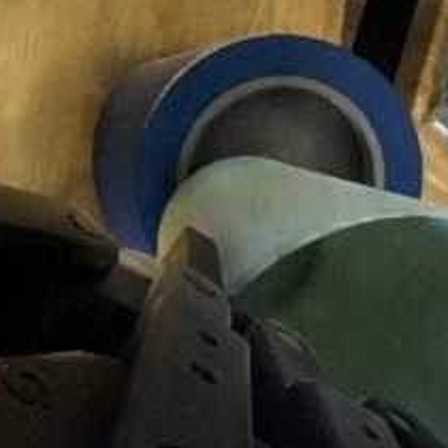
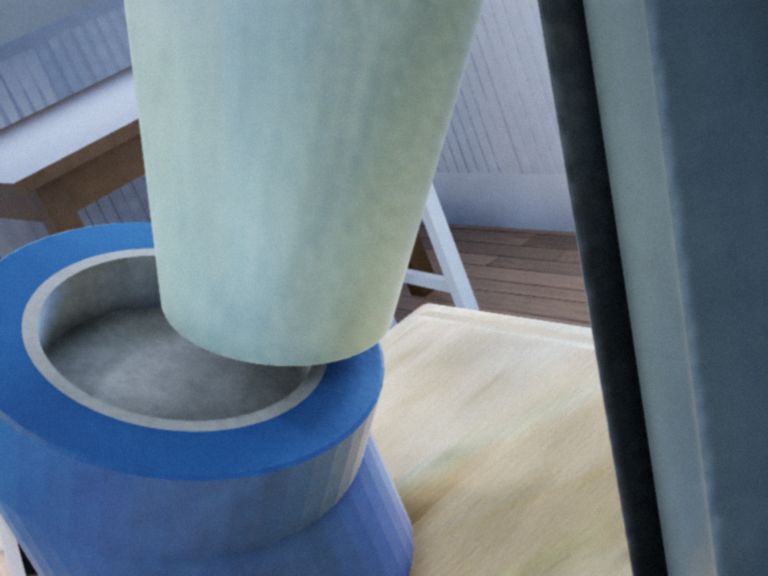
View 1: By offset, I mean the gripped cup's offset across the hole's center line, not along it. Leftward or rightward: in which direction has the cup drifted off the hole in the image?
Leftward
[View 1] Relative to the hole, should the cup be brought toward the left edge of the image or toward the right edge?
It should be brought toward the right edge.
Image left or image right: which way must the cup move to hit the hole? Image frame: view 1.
Image right
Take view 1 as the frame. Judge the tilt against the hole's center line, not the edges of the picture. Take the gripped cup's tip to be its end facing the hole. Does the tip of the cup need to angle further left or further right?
Further right
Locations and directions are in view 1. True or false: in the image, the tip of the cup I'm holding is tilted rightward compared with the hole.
False
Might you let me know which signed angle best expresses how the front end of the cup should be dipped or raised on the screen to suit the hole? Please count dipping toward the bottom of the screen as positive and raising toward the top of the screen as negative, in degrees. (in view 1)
+1.9°
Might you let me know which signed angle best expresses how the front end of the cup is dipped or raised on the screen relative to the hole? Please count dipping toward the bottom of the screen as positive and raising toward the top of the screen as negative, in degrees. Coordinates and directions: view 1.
-1.9°
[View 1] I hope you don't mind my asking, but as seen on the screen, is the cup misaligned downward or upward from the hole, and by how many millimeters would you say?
Downward, 17.6 mm
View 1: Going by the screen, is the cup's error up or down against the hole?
The error is down on the screen.
